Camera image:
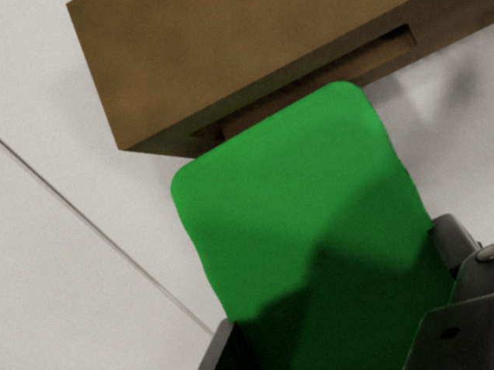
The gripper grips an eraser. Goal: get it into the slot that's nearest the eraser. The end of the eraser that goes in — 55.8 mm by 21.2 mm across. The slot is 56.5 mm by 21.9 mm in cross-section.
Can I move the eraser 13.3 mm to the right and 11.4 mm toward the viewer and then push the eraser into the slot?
Not yet. Tilt the eraser's back end 5 degrees to the left, pivoting on its leading end. Turn it 5 degrees anticlockwise, as seen from its back end. Then make that move, and push it straight in.
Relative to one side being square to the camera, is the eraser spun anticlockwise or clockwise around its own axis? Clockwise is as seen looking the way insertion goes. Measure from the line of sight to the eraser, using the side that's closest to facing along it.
anticlockwise
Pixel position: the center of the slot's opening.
(303, 90)
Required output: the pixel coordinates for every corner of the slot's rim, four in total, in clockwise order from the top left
(187, 135), (408, 21), (417, 46), (223, 142)
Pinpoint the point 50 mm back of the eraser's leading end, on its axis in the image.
(350, 305)
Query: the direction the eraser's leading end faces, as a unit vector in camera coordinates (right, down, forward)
[-0.43, -0.88, 0.18]
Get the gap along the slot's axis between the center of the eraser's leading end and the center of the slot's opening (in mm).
2.6 mm
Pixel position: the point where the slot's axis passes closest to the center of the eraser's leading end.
(307, 100)
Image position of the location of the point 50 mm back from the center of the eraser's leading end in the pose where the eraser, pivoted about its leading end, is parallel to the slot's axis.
(335, 311)
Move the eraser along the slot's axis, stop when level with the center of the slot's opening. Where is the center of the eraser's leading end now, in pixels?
(258, 121)
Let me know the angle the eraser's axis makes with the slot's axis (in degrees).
5 degrees
